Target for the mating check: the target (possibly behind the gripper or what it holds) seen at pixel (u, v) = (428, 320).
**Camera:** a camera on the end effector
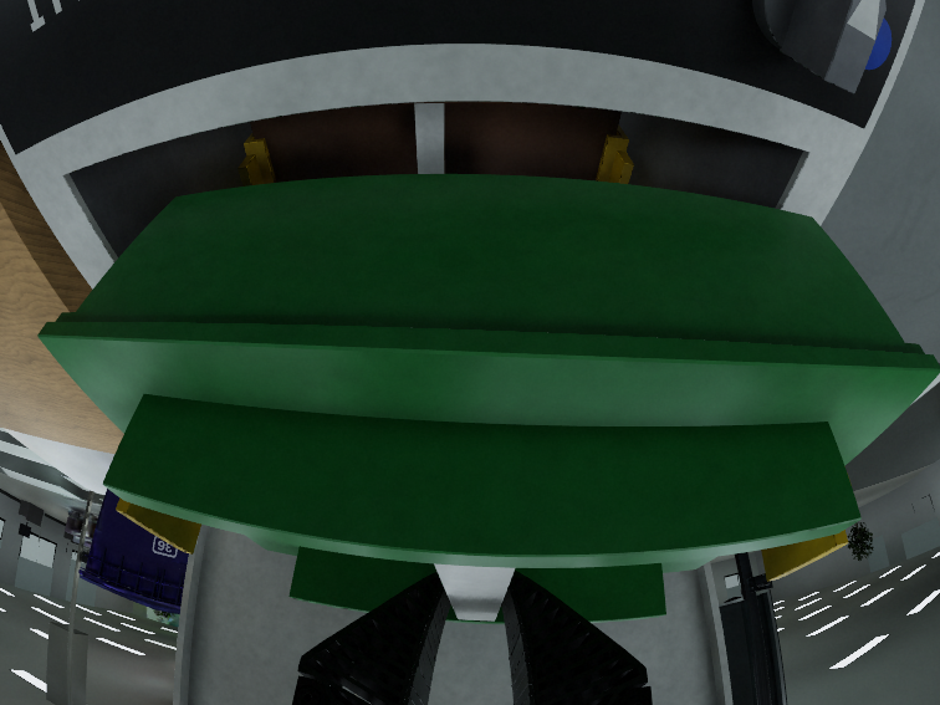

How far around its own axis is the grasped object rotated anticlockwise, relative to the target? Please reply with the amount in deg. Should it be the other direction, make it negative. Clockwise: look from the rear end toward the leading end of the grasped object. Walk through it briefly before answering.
Across its leading end, its midline runs from [250, 353] to [727, 372]
Matched to the target, that would run from [248, 349] to [725, 375]
So it's rolled about 1° anticlockwise
So: 1
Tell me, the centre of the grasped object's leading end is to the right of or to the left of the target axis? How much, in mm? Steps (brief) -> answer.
Leading end at [487, 364], target at [428, 320]
Gap along the axis ≈ 21.4 mm
Pushed straight in, it lands at [485, 318]
Its miss has a component of 56.8 px to the right
Scale that way ≈ 2.55 px/mm
Offset = 56.8 / 2.55 = 22.3 mm
So: Right, 22.3 mm
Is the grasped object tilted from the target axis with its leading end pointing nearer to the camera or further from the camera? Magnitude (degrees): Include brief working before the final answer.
Leading end at [487, 364]
50 mm back along its center line: [481, 493]
If it were straight, that would be at [496, 498]
The difference has a component of 4.6 px nearer to the camera
At about 0.92 px/mm, that's 4.6 / 0.92 = 5.0 mm
Its rear end leans asin(5.0 / 50) = 6° that way, so its leading end points further from the camera
So: Further, 6°
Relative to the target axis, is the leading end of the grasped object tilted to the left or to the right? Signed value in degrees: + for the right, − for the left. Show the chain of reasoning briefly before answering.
Leading end at [487, 364]
50 mm back along its center line: [481, 493]
If it were straight, that would be at [496, 498]
The difference has a component of 15.4 px to the left
At about 3.29 px/mm, that's 15.4 / 3.29 = 4.7 mm
Its rear end leans asin(4.7 / 50) = 5° that way, so its leading end points to the right
So: 5
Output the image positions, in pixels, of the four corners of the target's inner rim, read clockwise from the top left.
[62, 175], [810, 151], [651, 411], [235, 418]
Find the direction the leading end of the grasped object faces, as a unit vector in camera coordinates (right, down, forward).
[0.05, -0.75, 0.66]
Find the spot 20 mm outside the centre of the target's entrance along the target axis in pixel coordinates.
[426, 362]
